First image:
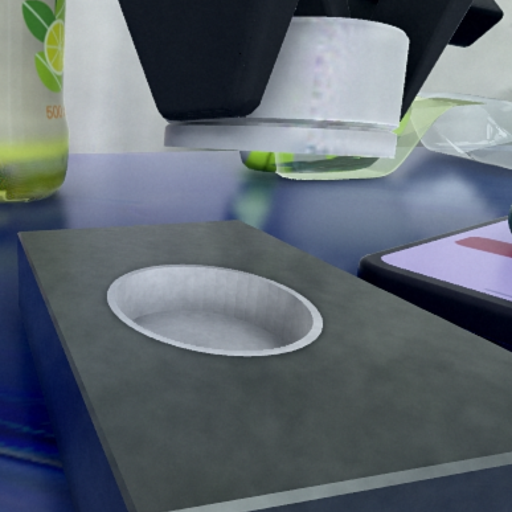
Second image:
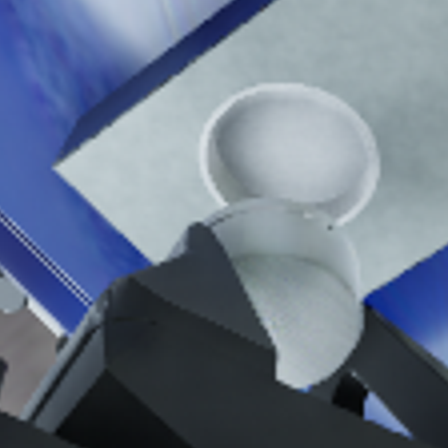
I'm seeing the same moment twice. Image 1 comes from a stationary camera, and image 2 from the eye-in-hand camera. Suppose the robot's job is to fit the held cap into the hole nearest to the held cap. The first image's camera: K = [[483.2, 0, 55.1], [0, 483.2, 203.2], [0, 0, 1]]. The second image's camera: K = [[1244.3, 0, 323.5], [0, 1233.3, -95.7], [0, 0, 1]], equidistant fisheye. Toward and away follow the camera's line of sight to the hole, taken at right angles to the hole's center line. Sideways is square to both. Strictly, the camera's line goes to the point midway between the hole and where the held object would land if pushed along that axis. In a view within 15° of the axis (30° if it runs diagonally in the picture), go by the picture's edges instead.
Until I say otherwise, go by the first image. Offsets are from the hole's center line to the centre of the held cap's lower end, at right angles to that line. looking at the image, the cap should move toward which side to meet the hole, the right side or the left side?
the left side
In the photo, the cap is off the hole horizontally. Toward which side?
The right side
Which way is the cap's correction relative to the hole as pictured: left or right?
Left
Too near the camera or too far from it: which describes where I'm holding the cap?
Too near the camera.
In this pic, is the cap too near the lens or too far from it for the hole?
Too near
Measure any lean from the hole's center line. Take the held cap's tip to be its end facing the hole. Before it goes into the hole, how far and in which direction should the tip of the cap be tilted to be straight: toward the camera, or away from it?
7° away from the camera
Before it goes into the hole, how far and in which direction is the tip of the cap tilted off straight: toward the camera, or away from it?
7° toward the camera
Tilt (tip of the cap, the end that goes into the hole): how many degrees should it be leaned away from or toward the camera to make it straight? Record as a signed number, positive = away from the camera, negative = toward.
7°
